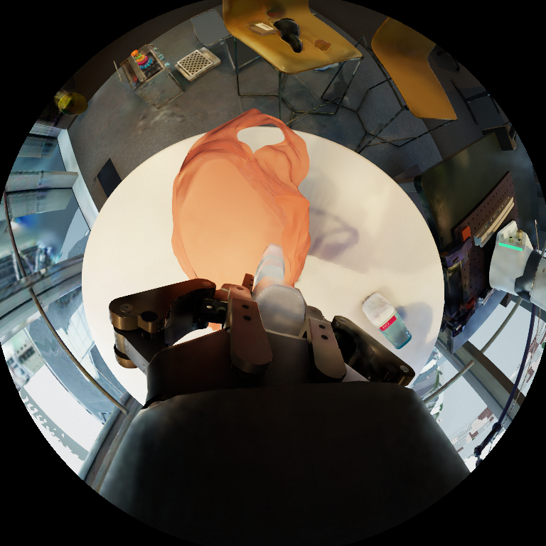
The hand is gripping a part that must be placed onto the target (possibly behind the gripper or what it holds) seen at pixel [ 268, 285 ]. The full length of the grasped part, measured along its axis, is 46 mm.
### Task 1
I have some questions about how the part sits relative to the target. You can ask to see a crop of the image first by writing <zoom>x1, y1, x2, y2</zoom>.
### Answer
<zoom>160, 210, 340, 390</zoom>
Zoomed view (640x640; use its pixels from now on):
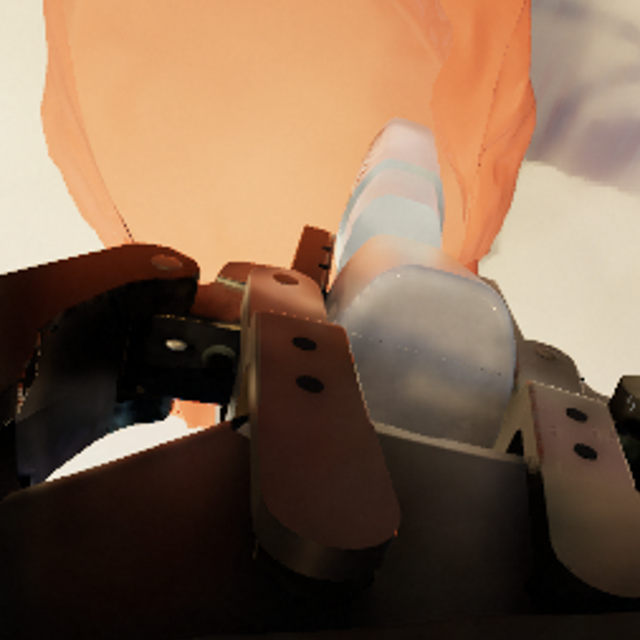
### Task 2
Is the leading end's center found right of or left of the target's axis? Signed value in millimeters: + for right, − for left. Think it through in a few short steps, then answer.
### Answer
Leading end at [384, 343], target at [386, 268]
Gap along the axis ≈ 40.2 mm
Pushed straight on, it lands at [389, 269]
Its miss has a component of 2.8 px right
Scale that way ≈ 3.84 px/mm
Offset = 2.8 / 3.84 = 0.7 mm
So: 0.7
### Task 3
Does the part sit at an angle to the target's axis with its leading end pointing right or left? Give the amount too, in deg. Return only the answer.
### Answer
5 degrees left
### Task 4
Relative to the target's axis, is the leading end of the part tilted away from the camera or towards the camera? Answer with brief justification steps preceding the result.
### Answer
If it were straight, the part would be seen about 29° from end-on
It's seen about 15° from end-on
Its tail end leans 29 - 15 = 14° towards the camera, so its leading end points away from the camera
So: Away
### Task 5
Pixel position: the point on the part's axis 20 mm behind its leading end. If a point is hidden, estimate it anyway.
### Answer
[392, 371]
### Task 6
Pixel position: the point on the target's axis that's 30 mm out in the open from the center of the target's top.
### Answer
[382, 320]
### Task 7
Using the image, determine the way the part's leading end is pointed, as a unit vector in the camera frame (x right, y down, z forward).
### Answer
[-0.10, -0.08, 0.99]
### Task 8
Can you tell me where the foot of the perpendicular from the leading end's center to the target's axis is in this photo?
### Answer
[380, 342]
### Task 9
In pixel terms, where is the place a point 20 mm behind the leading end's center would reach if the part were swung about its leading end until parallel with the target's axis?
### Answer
[380, 396]
